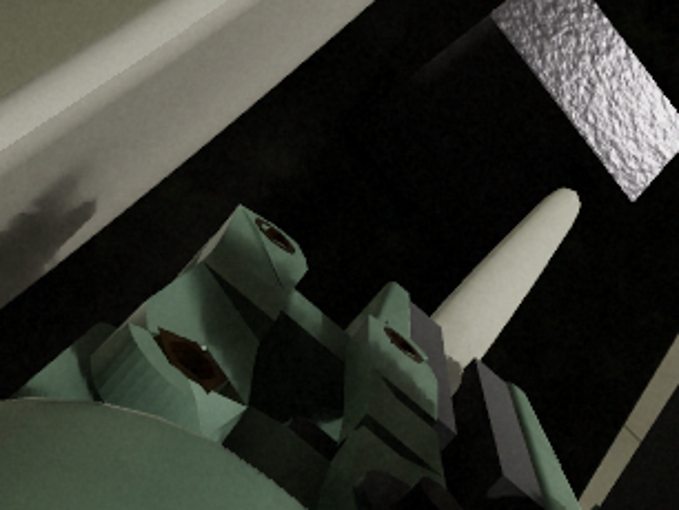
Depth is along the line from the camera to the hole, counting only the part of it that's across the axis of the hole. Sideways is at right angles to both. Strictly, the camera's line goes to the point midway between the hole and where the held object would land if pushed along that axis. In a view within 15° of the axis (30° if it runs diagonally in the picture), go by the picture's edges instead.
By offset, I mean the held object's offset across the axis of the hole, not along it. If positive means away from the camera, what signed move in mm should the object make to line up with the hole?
+5.6 mm
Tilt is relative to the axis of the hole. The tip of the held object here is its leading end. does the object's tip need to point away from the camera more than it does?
yes
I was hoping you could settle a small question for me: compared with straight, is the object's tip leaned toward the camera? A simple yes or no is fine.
Yes
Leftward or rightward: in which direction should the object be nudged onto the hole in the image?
Leftward
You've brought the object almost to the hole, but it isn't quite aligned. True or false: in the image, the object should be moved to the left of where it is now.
True
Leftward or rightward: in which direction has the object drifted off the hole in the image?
Rightward
